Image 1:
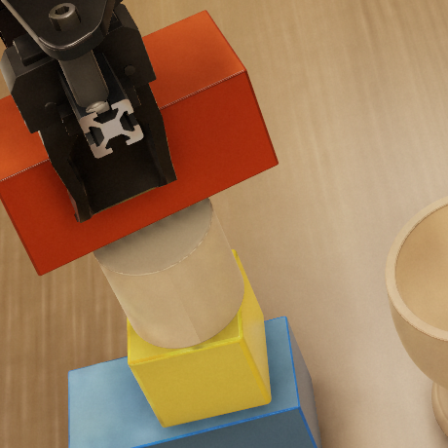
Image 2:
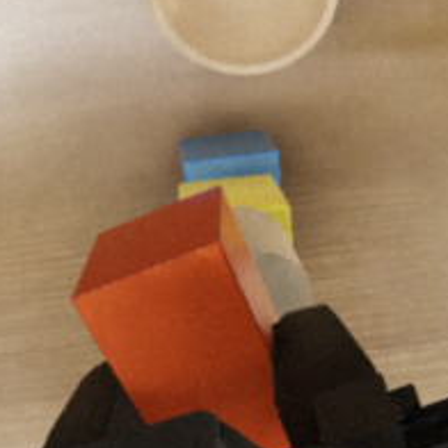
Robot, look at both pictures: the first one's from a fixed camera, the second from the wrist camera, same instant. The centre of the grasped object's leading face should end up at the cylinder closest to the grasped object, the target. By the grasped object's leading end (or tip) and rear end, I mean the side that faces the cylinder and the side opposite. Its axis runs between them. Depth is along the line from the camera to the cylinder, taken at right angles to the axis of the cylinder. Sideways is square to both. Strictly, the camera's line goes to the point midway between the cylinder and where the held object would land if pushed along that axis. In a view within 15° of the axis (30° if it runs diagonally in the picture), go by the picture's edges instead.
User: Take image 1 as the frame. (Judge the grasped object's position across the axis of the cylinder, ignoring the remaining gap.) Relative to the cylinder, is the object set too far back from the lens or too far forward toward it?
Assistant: Too far back from the lens, 9.5 mm.
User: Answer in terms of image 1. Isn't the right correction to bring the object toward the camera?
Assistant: Yes
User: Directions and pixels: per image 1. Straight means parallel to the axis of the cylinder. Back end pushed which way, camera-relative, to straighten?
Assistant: Toward the camera.
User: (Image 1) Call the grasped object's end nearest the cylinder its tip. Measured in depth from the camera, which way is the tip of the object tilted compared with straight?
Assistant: Toward the camera
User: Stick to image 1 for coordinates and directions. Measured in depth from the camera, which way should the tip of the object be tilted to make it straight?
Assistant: Away from the camera
